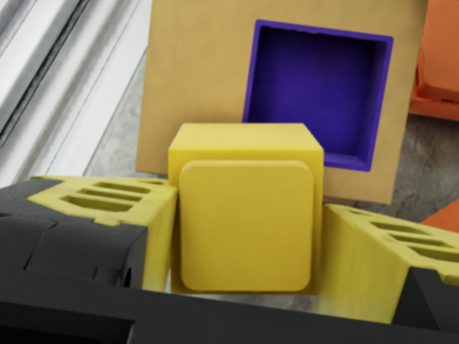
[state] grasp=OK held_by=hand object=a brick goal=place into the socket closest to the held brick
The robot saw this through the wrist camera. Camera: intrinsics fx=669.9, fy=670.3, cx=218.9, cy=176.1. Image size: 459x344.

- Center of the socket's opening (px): (314, 97)
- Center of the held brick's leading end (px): (242, 183)
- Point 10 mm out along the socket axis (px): (318, 100)
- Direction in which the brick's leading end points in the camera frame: [0.02, -0.21, 0.98]
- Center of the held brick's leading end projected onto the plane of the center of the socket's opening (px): (243, 180)
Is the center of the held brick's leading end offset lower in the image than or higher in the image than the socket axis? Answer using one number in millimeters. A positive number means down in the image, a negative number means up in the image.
22.4
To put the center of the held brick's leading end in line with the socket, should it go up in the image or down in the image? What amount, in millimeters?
Up, 22.4 mm
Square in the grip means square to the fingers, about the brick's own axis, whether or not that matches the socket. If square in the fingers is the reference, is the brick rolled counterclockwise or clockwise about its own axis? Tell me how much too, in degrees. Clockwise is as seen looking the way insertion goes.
Counterclockwise, 8 deg
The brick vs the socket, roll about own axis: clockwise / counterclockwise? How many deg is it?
Counterclockwise, 7 deg
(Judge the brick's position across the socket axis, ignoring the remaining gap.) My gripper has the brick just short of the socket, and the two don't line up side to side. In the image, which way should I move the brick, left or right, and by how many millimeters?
Right, 18.3 mm
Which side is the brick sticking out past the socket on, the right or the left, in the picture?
left
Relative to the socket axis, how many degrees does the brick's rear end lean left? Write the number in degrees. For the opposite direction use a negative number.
-1
